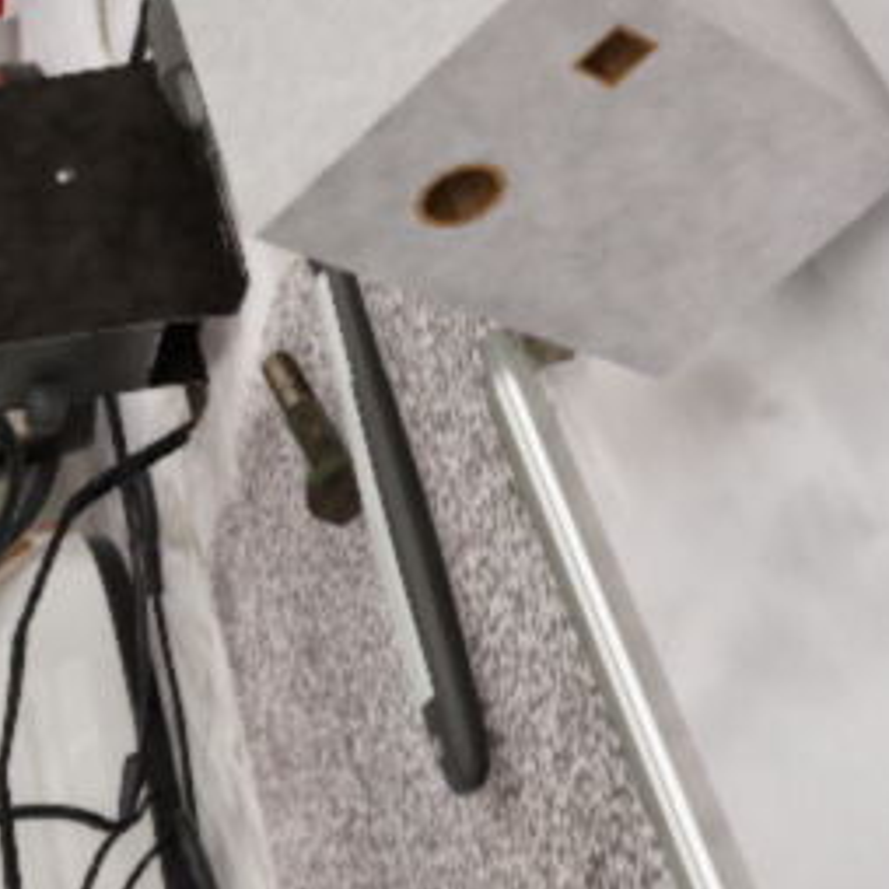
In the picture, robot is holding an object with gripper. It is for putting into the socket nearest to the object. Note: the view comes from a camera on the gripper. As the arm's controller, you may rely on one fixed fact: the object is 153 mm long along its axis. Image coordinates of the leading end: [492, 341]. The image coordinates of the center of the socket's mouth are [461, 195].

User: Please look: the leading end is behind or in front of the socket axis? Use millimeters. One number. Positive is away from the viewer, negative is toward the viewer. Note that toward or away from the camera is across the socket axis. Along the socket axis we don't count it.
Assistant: -3
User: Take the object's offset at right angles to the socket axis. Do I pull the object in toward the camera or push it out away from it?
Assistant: Push it out away from the camera, 3 mm.
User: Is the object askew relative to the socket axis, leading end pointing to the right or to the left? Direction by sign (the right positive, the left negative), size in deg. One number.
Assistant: 0
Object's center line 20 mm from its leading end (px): [577, 548]
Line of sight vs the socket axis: 54°
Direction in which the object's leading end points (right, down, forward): [-0.36, -0.66, 0.66]
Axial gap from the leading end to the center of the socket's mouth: 17 mm
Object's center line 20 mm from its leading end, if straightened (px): [578, 549]
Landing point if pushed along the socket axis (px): [429, 186]
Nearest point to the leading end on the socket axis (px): [525, 348]
